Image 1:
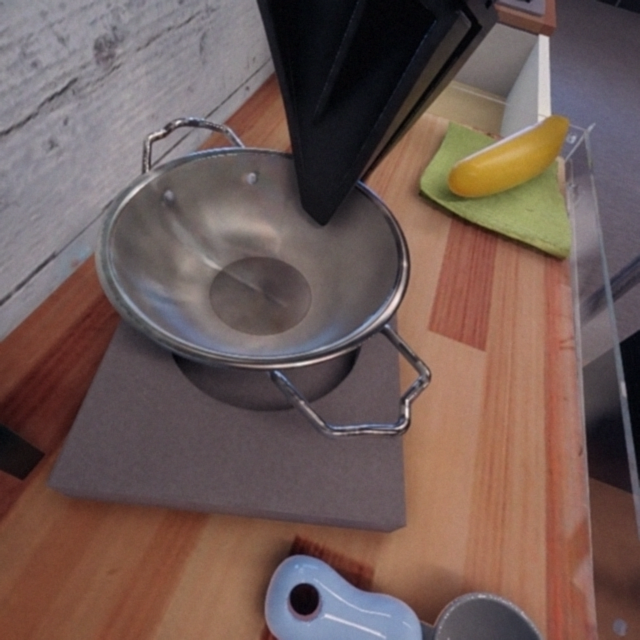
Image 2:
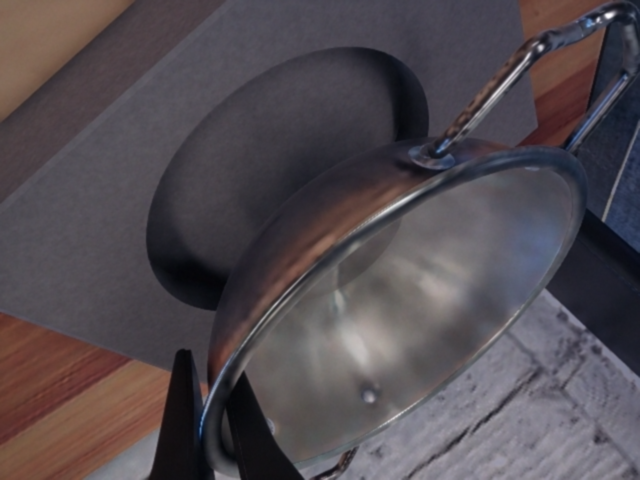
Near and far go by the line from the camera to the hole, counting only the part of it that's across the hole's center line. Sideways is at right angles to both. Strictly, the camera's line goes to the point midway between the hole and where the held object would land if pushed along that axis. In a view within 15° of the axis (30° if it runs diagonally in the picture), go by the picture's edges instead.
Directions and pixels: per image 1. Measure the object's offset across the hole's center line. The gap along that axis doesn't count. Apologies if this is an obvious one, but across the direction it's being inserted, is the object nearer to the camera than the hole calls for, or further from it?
further

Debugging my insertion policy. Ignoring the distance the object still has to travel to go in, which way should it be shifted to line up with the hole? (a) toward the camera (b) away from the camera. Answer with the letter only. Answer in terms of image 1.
a

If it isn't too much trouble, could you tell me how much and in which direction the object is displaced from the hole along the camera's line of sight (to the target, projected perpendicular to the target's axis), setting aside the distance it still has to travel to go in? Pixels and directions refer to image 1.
0.9 mm away from the camera

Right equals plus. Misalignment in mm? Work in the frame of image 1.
-3.8 mm

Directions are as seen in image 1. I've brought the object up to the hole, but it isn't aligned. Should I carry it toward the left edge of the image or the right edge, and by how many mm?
The right edge, 3.8 mm
